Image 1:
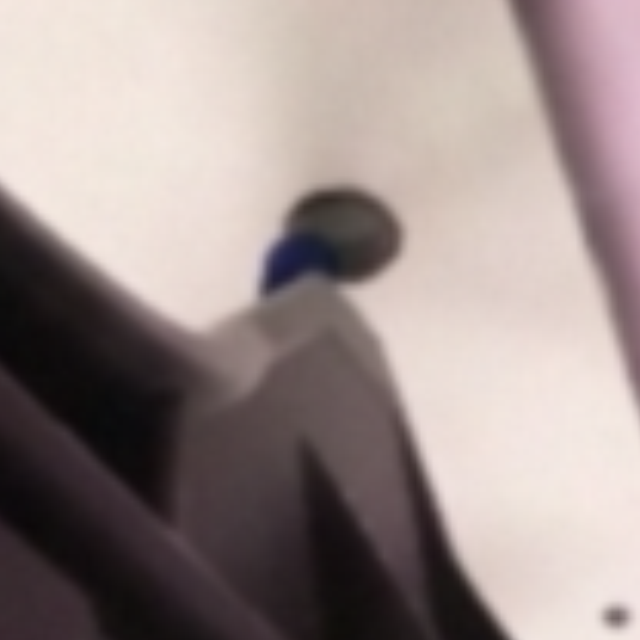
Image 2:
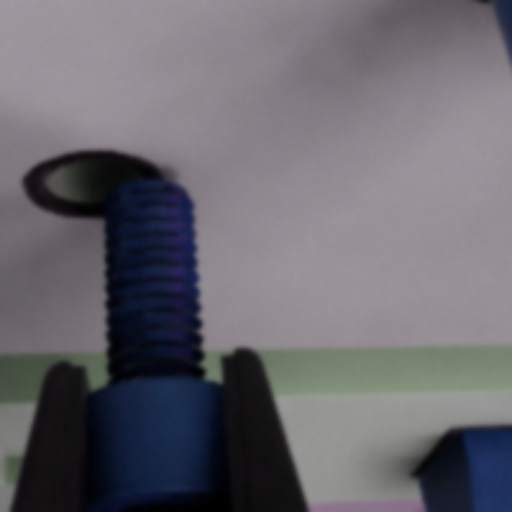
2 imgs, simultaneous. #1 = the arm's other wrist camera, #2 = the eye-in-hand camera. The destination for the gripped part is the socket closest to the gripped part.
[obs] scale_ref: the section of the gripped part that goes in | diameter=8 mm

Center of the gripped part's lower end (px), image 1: (302, 264)
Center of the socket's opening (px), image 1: (342, 237)
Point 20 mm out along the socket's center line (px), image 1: (332, 354)
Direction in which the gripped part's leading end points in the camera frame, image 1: [0.05, -0.34, 0.94]
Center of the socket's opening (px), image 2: (94, 186)
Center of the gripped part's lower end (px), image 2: (148, 199)
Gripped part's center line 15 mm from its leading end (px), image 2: (156, 374)
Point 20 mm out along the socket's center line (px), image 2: (98, 418)
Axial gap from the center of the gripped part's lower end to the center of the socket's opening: 1.8 mm
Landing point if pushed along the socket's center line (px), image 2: (147, 181)
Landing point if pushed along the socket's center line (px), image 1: (303, 254)
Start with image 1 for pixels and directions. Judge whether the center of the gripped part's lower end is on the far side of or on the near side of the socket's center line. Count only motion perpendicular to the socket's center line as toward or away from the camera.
Far side
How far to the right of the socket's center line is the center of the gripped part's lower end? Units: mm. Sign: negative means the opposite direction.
-4.0
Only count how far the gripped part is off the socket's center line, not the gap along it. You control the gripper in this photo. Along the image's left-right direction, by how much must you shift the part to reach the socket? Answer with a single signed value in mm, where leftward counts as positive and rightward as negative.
-4.0 mm
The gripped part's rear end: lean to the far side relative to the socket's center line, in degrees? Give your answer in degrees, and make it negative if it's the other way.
-3
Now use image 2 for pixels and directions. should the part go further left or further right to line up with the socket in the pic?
further left
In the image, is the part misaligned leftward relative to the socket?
No
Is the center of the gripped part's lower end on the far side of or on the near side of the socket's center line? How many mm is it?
Near side, 0.5 mm
